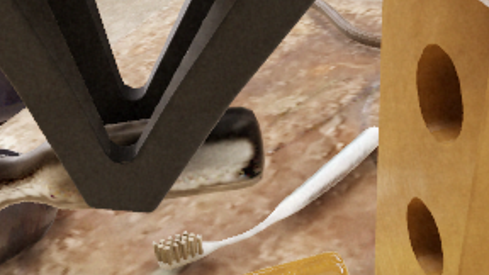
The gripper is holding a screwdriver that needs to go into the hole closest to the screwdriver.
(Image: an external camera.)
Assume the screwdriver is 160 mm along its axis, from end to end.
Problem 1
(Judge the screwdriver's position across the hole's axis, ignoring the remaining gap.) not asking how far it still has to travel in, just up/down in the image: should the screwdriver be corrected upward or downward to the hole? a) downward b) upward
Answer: b
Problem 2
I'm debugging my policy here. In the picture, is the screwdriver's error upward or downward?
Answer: Downward
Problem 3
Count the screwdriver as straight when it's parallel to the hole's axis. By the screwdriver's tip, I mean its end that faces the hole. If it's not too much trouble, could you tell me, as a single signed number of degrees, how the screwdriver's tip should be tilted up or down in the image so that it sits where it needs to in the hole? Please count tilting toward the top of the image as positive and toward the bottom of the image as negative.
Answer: +4°
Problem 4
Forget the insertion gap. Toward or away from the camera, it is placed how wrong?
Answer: Too far away from the camera
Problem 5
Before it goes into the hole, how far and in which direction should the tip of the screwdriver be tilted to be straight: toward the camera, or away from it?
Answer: 6° away from the camera
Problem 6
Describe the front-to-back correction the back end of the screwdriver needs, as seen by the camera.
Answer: Leaning toward the camera
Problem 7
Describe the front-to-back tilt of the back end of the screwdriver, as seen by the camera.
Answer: Leaning away from the camera
